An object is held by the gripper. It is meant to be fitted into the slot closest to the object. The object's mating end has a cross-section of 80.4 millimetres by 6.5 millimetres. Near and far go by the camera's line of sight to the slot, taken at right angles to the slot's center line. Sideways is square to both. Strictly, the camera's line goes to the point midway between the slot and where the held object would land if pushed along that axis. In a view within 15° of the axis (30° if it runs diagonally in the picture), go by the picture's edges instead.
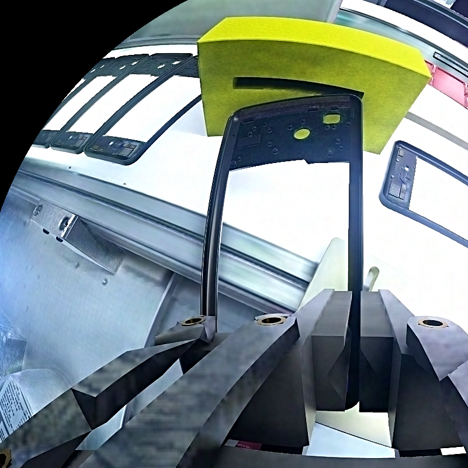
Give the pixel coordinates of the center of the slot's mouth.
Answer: [297, 86]

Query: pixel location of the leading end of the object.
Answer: [293, 101]

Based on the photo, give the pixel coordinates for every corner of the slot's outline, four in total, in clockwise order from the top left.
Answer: [232, 77], [364, 92], [359, 103], [232, 89]

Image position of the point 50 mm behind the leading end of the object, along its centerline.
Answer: [284, 163]

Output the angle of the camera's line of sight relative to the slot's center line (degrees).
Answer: 30 degrees

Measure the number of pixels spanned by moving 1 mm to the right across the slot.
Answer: 1.6

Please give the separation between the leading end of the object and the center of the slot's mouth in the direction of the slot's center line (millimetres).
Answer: 16.7 mm

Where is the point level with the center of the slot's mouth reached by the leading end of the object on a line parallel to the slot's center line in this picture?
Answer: [297, 88]

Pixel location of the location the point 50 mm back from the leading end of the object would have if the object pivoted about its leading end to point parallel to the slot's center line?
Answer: [280, 153]

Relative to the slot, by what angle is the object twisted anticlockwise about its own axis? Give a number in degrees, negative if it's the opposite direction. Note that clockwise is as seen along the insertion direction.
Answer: 19

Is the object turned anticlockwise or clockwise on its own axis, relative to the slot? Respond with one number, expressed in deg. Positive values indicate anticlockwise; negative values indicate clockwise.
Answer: 19

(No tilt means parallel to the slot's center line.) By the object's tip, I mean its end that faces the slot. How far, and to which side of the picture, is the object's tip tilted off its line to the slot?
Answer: 3° to the left

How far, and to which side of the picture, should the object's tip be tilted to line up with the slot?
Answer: 3° to the right

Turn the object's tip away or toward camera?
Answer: away

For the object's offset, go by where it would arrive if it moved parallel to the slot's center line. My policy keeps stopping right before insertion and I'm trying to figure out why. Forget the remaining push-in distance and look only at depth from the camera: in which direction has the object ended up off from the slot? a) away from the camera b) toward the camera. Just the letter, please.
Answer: a
